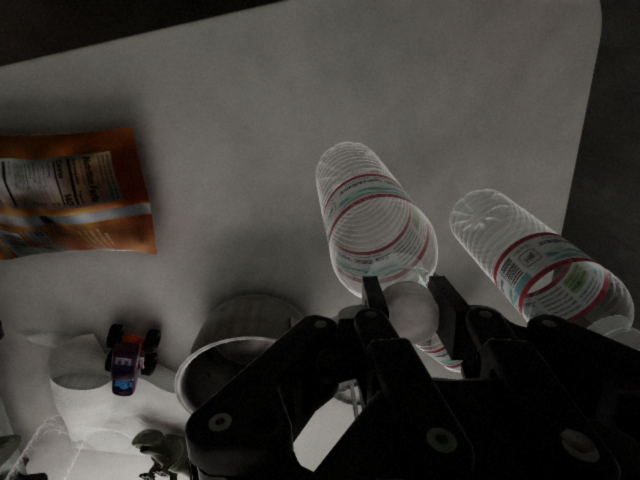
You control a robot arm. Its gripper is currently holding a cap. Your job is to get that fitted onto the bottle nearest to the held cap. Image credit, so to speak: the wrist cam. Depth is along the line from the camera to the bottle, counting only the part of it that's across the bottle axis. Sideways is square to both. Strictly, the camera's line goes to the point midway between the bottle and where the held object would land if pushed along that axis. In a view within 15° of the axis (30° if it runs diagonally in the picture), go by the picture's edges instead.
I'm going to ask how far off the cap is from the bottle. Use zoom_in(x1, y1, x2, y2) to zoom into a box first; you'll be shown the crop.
zoom_in(330, 230, 460, 360)
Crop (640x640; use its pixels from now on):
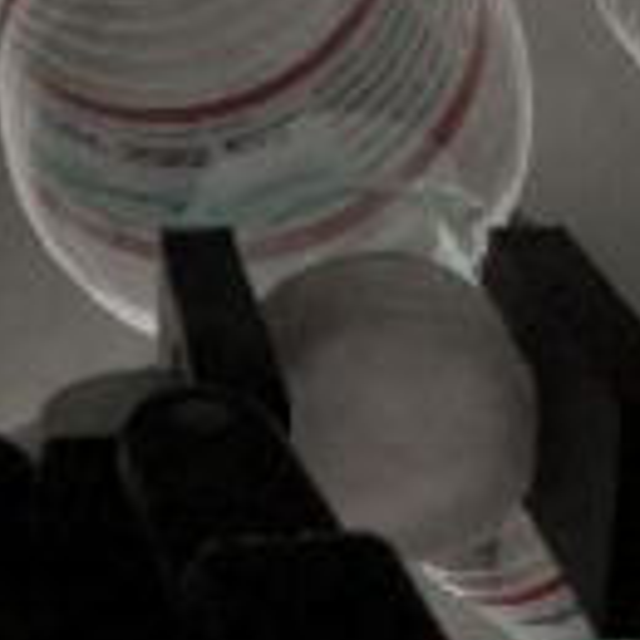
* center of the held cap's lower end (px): (369, 383)
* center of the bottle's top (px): (346, 292)
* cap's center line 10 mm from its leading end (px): (392, 438)
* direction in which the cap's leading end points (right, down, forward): [0.04, -0.30, 0.95]
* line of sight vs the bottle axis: 43°
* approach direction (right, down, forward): [-0.08, -0.50, 0.86]
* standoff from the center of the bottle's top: 13 mm
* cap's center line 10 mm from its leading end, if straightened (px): (402, 458)

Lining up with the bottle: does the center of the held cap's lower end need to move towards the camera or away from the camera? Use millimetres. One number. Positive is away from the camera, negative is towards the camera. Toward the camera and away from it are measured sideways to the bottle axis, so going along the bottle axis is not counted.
0

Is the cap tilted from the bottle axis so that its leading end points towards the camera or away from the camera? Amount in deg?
away, 15°
